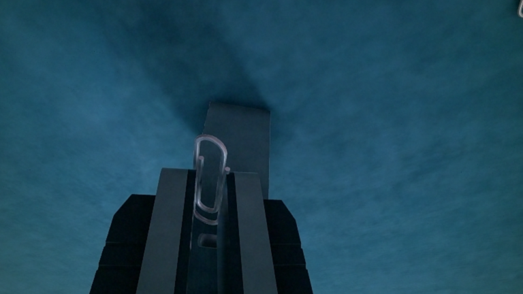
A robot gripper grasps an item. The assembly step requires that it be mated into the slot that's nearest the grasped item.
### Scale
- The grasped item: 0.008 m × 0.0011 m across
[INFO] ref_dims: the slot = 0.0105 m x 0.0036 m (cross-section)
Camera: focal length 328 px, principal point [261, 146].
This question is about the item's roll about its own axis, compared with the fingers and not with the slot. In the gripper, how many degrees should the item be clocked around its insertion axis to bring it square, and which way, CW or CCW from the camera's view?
27° CCW
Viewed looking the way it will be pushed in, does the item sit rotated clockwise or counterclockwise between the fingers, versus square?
clockwise
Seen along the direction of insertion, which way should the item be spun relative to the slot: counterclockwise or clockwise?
It should be spun counterclockwise.
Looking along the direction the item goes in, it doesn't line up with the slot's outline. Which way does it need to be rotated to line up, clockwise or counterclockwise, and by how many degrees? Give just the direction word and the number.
counterclockwise 20
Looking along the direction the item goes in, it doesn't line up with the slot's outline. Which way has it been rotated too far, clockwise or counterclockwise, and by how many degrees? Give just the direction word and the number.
clockwise 20
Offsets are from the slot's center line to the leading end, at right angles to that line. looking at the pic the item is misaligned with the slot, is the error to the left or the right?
to the left
